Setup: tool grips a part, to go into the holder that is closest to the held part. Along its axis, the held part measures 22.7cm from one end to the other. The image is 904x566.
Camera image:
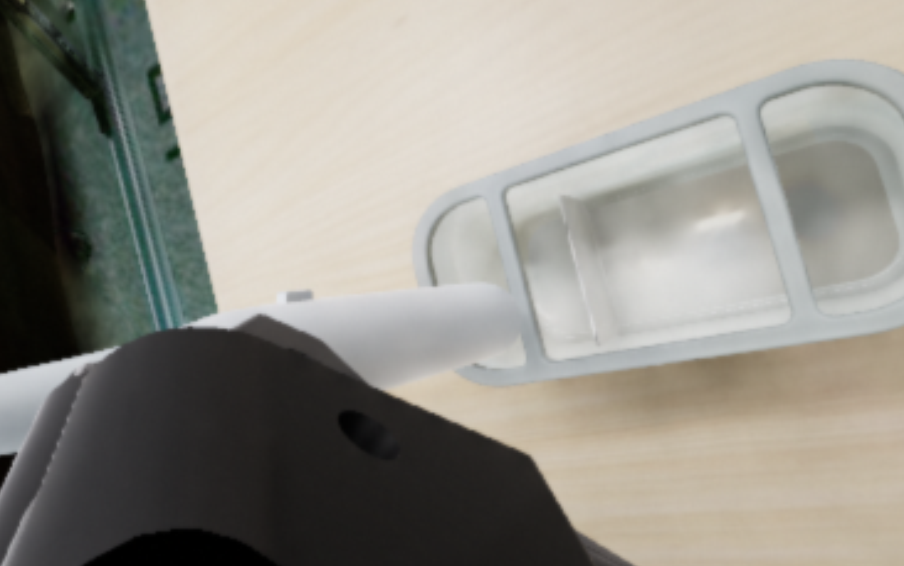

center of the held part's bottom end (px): [485, 319]
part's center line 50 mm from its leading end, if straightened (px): [415, 334]
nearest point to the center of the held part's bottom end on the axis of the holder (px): [432, 292]
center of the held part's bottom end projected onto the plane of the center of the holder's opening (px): [518, 312]
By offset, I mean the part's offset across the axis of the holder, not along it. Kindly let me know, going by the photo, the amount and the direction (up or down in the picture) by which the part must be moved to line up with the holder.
Up, 11.9 mm
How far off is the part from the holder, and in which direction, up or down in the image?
11.9 mm down
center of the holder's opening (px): [469, 288]
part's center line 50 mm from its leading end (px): [416, 333]
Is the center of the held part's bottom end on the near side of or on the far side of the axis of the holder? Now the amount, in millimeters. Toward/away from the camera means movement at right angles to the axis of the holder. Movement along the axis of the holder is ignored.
near side, 16.4 mm
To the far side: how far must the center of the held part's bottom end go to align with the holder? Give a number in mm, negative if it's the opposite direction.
16.4
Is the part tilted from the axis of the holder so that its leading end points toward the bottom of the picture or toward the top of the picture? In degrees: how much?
0 degrees
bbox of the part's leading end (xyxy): [449, 283, 523, 356]
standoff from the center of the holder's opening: 31.6 mm
